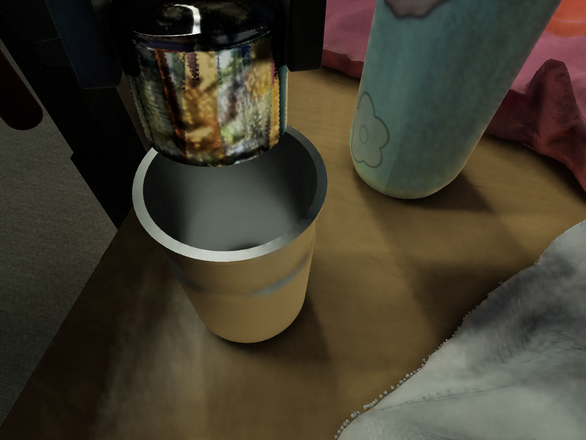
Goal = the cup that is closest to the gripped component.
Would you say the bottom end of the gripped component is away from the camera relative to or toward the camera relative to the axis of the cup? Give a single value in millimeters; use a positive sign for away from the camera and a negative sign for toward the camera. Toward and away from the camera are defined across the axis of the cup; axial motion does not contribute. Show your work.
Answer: Bottom at [217, 122], cup at [231, 177]
Gap along the axis ≈ 16.9 mm
Pushed straight in, it lands at [225, 165]
Its miss has a component of 12.9 px away from the camera
Scale that way ≈ 2.43 px/mm
Offset = 12.9 / 2.43 = 5.3 mm
Answer: 5.3
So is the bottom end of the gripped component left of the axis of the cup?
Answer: Yes
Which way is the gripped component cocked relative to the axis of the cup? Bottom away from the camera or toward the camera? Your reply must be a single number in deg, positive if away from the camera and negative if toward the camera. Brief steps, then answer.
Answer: Bottom at [217, 122]
20 mm back along its center line: [205, 47]
If it were straight, that would be at [204, 52]
The difference has a component of 5.2 px away from the camera
At about 2.44 px/mm, that's 5.2 / 2.44 = 2.1 mm
Its rear end leans asin(2.1 / 20) = 6° that way, so its bottom points toward the camera
Answer: -6
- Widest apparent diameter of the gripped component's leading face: 142 px
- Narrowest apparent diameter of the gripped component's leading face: 81 px
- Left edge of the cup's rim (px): [142, 191]
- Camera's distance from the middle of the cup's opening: 11.2 cm
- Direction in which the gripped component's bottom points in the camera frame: [-0.01, 0.65, 0.76]
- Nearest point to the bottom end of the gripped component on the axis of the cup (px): [224, 135]
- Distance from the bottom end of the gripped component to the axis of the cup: 5.4 mm
